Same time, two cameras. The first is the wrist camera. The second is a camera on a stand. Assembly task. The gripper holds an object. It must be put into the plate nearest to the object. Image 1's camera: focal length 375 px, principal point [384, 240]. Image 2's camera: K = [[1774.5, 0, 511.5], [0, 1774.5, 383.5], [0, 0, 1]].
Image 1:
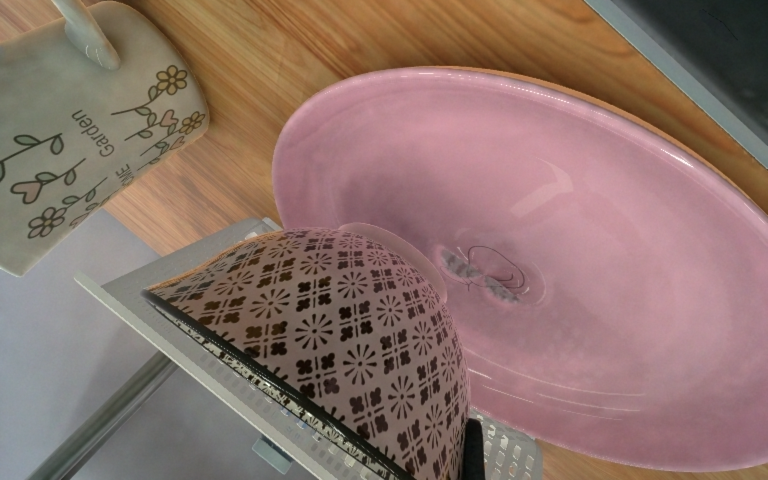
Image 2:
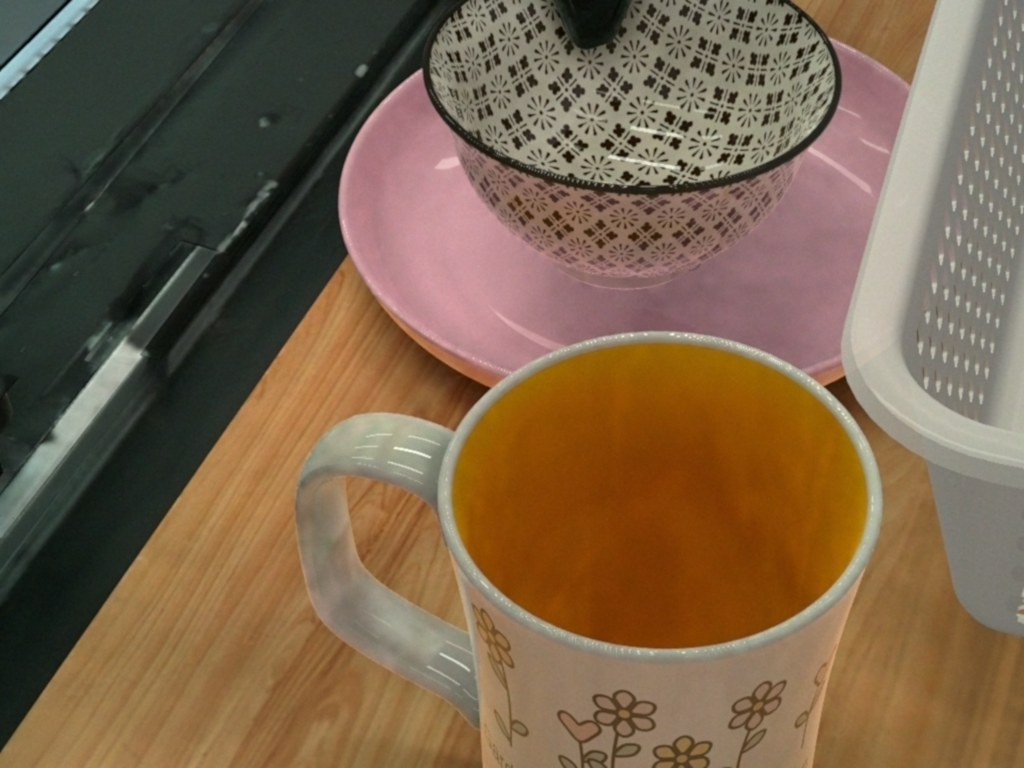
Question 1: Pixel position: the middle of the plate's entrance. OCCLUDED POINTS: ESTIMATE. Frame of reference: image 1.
[461, 315]

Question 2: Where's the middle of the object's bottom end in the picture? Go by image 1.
[389, 267]

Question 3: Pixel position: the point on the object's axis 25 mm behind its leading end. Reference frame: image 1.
[355, 318]

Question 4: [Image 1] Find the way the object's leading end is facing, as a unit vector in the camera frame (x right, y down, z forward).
[0.52, -0.71, 0.47]

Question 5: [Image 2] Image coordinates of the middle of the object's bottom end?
[620, 236]

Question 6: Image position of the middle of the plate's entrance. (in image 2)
[651, 176]

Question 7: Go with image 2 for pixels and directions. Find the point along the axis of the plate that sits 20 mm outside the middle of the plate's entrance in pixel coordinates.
[652, 125]

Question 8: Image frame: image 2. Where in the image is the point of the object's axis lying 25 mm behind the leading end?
[625, 168]

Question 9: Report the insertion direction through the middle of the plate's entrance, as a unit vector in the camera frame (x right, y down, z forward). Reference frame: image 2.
[0.04, 0.71, 0.70]

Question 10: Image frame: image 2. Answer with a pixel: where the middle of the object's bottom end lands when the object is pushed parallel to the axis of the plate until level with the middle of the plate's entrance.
[620, 245]

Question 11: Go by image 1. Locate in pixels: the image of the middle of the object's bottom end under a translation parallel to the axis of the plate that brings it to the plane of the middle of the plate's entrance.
[394, 261]

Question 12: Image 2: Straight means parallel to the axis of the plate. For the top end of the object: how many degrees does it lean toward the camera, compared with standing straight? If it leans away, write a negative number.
-2°

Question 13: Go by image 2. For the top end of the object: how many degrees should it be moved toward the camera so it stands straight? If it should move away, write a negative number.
+2°

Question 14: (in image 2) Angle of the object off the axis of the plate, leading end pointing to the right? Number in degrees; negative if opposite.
-3

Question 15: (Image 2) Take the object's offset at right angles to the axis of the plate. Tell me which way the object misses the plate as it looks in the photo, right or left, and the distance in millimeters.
Left, 9.2 millimeters

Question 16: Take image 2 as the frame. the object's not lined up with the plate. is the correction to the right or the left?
to the right

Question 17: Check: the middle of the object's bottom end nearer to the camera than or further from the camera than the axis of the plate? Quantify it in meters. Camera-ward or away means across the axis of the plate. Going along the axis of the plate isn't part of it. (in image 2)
Nearer, 0.0337 m
